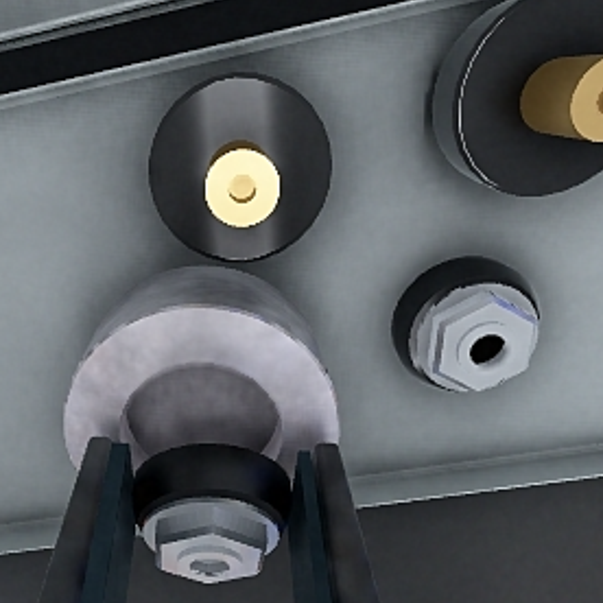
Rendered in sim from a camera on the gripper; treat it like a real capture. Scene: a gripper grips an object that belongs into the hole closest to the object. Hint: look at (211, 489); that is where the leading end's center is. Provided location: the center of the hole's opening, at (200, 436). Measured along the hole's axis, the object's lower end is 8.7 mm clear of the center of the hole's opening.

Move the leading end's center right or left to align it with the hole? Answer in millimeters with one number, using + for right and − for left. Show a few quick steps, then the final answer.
Leading end at (211, 489), hole at (200, 436)
Gap along the axis ≈ 8.7 mm
Pushed straight in, it lands at (212, 462)
Its miss has a component of 13.1 px right
Scale that way ≈ 5.05 px/mm
Offset = 13.1 / 5.05 = 2.6 mm
Answer: -2.6

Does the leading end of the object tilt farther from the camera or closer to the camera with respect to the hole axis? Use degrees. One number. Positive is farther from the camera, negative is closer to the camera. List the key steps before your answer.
Leading end at (211, 489)
10 mm back along its center line: (210, 539)
If it were straight, that would be at (210, 526)
The difference has a component of 16.3 px farther from the camera
At about 4.49 px/mm, that's 16.3 / 4.49 = 3.6 mm
Its rear end leans asin(3.6 / 10) = 21° that way, so its leading end points closer to the camera
Answer: -21

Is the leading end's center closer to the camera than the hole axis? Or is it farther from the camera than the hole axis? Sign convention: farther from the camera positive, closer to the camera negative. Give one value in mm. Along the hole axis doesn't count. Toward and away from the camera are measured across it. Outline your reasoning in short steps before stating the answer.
Leading end at (211, 489), hole at (200, 436)
Gap along the axis ≈ 8.7 mm
Pushed straight in, it lands at (212, 462)
Its miss has a component of 26.0 px farther from the camera
Scale that way ≈ 4.24 px/mm
Offset = 26.0 / 4.24 = 6.1 mm
Answer: +6.1

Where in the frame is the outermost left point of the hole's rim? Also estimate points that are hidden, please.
(118, 432)

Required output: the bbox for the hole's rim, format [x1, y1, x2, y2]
[119, 363, 281, 501]

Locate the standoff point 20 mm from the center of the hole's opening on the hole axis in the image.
(196, 501)

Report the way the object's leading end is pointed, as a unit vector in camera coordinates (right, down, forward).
[0.04, -0.73, 0.68]

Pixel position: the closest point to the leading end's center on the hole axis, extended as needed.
(198, 462)
